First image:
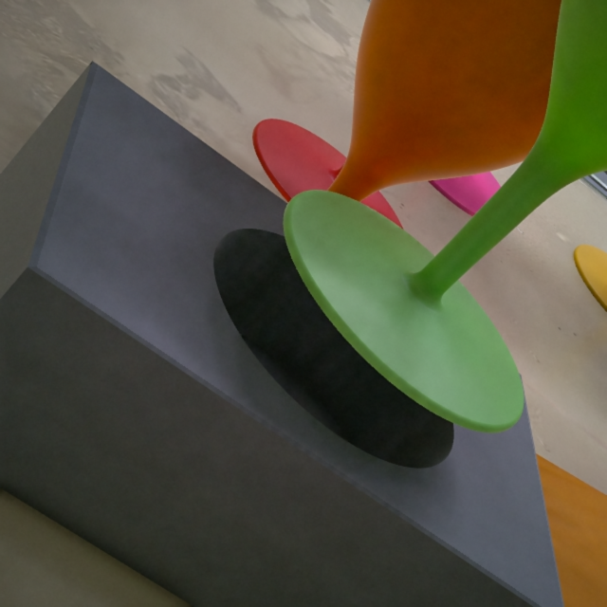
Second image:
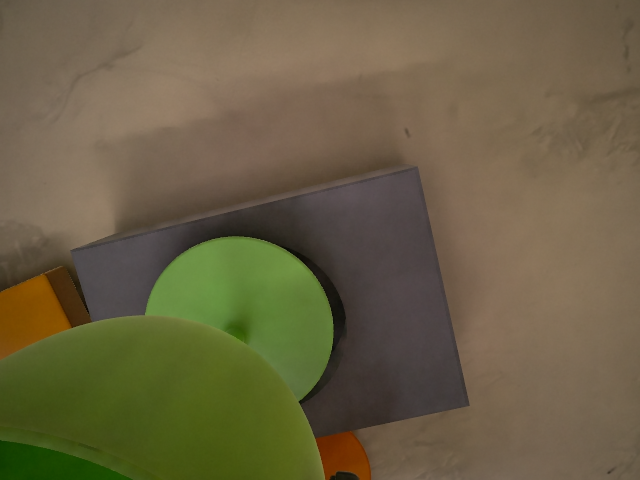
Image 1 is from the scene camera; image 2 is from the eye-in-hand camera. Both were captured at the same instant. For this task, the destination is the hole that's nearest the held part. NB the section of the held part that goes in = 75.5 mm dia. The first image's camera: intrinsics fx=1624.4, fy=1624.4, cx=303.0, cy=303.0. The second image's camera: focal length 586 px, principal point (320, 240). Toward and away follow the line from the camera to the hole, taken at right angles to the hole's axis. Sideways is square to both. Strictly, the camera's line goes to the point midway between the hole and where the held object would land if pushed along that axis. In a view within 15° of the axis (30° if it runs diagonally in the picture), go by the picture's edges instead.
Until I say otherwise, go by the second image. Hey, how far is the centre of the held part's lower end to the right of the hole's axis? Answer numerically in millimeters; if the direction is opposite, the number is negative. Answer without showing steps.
-7.1
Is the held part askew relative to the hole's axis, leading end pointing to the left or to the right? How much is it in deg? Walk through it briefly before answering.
Leading end at (239, 329)
50 mm back along its center line: (211, 377)
If it were straight, that would be at (211, 377)
The difference has a component of 0.5 px to the left
At about 3.17 px/mm, that's 0.5 / 3.17 = 0.2 mm
Its back end leans asin(0.2 / 50) = 0° that way
Final answer: 0°
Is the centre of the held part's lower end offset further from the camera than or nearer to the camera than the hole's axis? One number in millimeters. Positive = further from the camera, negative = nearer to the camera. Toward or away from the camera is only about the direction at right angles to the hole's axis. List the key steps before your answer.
The second image: leading end at (239, 329), hole at (258, 329)
The first image: leading end at (403, 310), hole at (337, 343)
Let g be the gap along the axis, d the offset away from the second image's camera, and s the offset to the right in the second image
s ≈ -7.1 mm
In the second image it looks 3.0 mm out along the axis: 0.33 g + 0.94 d + 0.04 s = 3.0
In the first image it looks 16.9 mm out along the axis: 0.91 g + 0.39 d + 0.13 s = 16.9
Solving: g = 21.3 mm, d = -4.0 mm
Final answer: -4.0
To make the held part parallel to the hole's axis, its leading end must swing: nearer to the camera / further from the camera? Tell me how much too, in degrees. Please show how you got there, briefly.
If it were straight, the held part would be seen about 20° from end-on
It's seen about 20° from end-on
Its back end leans 20 - 20 = 0°
Final answer: 0°
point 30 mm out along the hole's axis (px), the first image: (417, 263)
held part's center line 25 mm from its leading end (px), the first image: (474, 240)
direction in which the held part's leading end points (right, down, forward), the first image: [-0.64, 0.65, 0.41]
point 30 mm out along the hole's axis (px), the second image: (247, 353)
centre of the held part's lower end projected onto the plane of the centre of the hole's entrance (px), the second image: (247, 314)
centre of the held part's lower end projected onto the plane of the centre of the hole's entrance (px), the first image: (346, 366)
